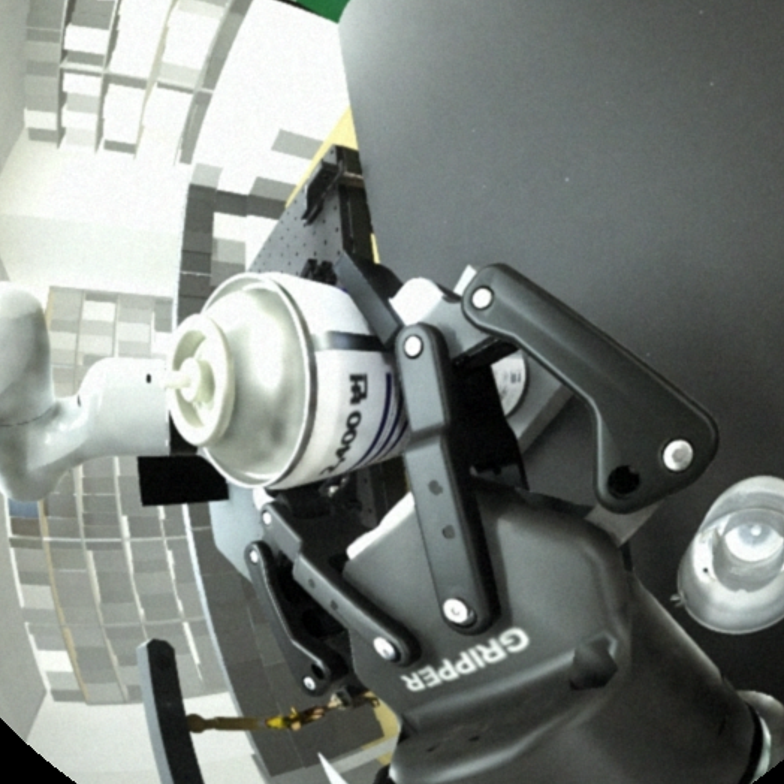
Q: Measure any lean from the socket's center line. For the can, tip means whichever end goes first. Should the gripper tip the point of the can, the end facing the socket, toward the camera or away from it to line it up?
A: Toward the camera
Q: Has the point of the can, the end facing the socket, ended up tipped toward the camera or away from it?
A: Away from it
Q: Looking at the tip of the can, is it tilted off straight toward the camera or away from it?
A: Away
